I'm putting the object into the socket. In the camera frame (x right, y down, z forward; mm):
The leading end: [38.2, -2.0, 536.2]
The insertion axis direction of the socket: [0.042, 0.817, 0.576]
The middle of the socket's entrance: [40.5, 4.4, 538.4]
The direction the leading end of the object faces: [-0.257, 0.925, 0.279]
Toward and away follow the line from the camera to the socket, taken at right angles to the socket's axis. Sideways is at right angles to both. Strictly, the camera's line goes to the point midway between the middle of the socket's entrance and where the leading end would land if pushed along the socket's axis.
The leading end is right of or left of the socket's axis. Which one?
Left
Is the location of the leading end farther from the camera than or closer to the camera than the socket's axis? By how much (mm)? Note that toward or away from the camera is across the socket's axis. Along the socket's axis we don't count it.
Farther, 1.8 mm
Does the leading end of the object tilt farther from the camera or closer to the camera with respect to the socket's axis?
Closer
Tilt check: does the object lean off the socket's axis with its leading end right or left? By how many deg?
Left, 16 deg
